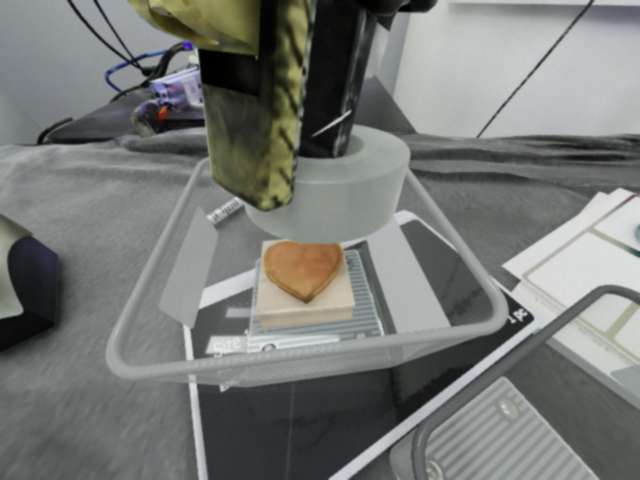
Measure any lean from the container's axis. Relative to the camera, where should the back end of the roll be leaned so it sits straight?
Toward the camera
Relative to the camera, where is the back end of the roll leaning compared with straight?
Away from the camera
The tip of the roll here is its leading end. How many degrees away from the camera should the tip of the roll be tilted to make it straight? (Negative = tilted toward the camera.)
7°
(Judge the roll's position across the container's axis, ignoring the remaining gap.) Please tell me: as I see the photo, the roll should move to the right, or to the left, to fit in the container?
To the left
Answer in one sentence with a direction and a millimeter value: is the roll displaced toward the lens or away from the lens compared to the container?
It is displaced 3 mm away from the lens.
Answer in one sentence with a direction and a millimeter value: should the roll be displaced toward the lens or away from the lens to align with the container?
It should be displaced 3 mm toward the lens.
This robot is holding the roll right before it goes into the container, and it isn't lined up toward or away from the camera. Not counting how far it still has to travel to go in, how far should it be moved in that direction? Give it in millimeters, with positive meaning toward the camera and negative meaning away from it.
+3 mm
